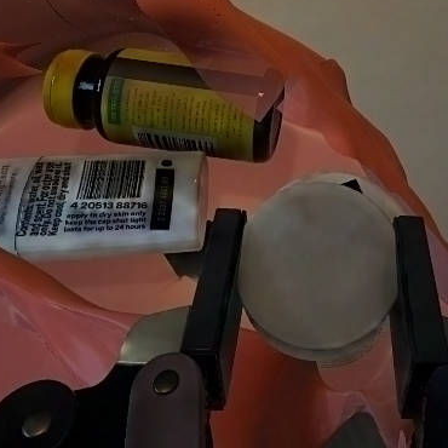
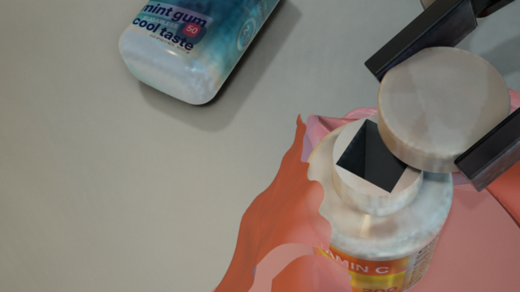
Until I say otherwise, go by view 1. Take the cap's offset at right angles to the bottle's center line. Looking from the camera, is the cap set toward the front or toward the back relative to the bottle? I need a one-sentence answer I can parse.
It is set toward the front.

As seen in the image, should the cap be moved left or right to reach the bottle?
Right

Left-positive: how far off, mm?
3.3 mm

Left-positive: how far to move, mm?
-3.3 mm
